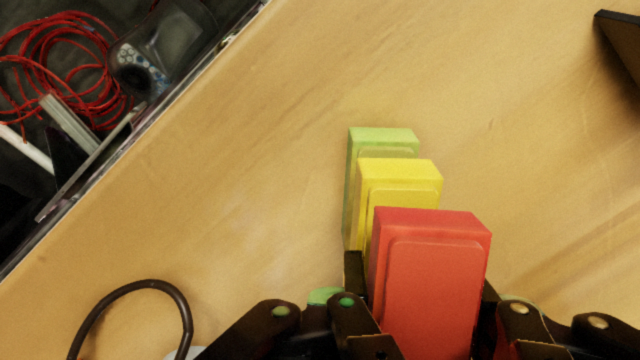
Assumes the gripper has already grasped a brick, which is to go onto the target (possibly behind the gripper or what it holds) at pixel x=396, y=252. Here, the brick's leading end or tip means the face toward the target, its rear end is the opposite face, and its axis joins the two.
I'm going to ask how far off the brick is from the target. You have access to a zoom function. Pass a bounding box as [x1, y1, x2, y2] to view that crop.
[290, 60, 590, 360]
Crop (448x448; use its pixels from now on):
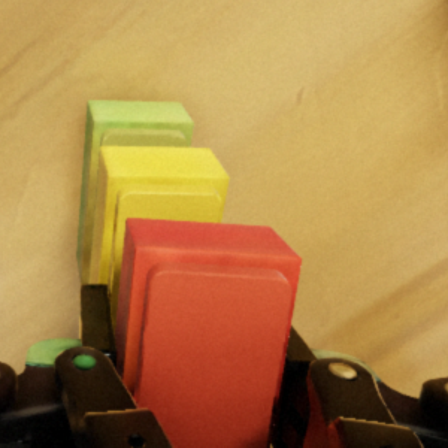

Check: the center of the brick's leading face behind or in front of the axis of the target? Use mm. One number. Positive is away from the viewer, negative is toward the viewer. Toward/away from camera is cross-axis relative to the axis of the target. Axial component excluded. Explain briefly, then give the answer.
Leading end at (182, 351), target at (158, 286)
Gap along the axis ≈ 29.0 mm
Pushed straight on, it lands at (158, 277)
Its miss has a component of 9.1 px toward the viewer
Scale that way ≈ 2.95 px/mm
Offset = 9.1 / 2.95 = 3.1 mm
Final answer: -3.1

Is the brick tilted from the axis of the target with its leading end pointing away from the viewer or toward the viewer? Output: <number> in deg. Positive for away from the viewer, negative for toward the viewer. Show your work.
If it were straight, the brick would be seen about 44° from end-on
It's seen about 31° from end-on
Its rear end leans 44 - 31 = 13° toward the viewer, so its leading end points away from the viewer
Final answer: 13

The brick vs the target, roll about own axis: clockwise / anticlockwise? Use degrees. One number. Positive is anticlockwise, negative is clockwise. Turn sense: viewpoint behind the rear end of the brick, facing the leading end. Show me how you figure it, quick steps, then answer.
Across its leading end, its midline runs from (113, 346) to (251, 355)
Matched to the target, that would run from (113, 347) to (251, 354)
So it's rolled about 1° clockwise
Final answer: -1
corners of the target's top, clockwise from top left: (119, 191), (225, 193), (192, 368), (101, 367)
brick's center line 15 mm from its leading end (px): (195, 387)
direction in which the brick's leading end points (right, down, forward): [0.03, -0.25, 0.97]
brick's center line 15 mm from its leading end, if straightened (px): (198, 400)
